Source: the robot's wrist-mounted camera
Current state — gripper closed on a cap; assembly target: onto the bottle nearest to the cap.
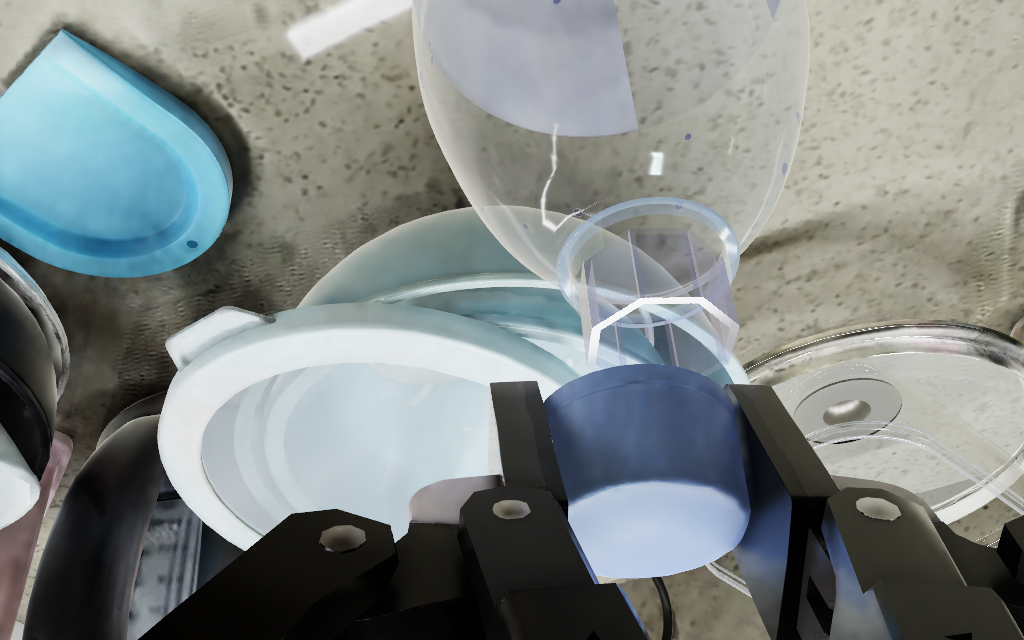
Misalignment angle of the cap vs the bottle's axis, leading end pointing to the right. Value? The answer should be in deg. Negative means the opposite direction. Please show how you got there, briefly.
Leading end at [633, 423]
10 mm back along its center line: [639, 480]
If it were straight, that would be at [641, 479]
The difference has a component of 1.7 px to the left
At about 6.97 px/mm, that's 1.7 / 6.97 = 0.2 mm
Its tail end leans asin(0.2 / 10) = 1° that way, so its leading end points to the right
=> 1
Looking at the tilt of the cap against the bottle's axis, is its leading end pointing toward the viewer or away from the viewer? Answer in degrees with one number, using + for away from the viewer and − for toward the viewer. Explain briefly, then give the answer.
Leading end at [633, 423]
10 mm back along its center line: [639, 480]
If it were straight, that would be at [641, 479]
The difference has a component of 0.9 px away from the viewer
At about 3.75 px/mm, that's 0.9 / 3.75 = 0.2 mm
Its tail end leans asin(0.2 / 10) = 1° that way, so its leading end points toward the viewer
=> -1
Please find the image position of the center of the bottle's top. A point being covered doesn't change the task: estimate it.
[661, 346]
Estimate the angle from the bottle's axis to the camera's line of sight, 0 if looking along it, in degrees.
51°
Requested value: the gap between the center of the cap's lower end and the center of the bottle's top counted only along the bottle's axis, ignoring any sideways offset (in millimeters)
13.9 mm
